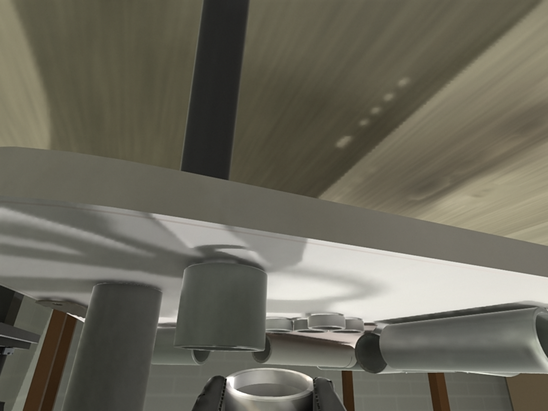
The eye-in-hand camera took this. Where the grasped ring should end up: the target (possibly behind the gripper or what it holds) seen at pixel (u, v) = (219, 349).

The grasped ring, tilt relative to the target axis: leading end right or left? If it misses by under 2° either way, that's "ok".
ok

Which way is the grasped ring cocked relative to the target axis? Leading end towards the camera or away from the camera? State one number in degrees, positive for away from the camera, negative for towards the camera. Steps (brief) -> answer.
If it were straight, the grasped ring would be seen about 92° from end-on
It's seen about 108° from end-on
Its tail end leans 108 - 92 = 16° away from the camera, so its leading end points towards the camera
So: -16

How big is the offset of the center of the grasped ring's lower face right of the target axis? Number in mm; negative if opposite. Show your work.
Leading end at (269, 381), target at (219, 349)
Gap along the axis ≈ 7.9 mm
Pushed straight on, it lands at (270, 350)
Its miss has a component of 51.1 px right
Scale that way ≈ 3.47 px/mm
Offset = 51.1 / 3.47 = 14.7 mm
So: 14.7

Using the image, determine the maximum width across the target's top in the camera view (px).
93 px

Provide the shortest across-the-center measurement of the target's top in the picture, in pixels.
4 px

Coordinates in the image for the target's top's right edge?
(265, 350)

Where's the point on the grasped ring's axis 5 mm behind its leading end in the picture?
(269, 401)

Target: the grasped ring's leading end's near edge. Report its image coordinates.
(273, 400)

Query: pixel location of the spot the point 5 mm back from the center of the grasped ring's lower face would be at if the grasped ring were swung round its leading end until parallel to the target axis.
(269, 402)
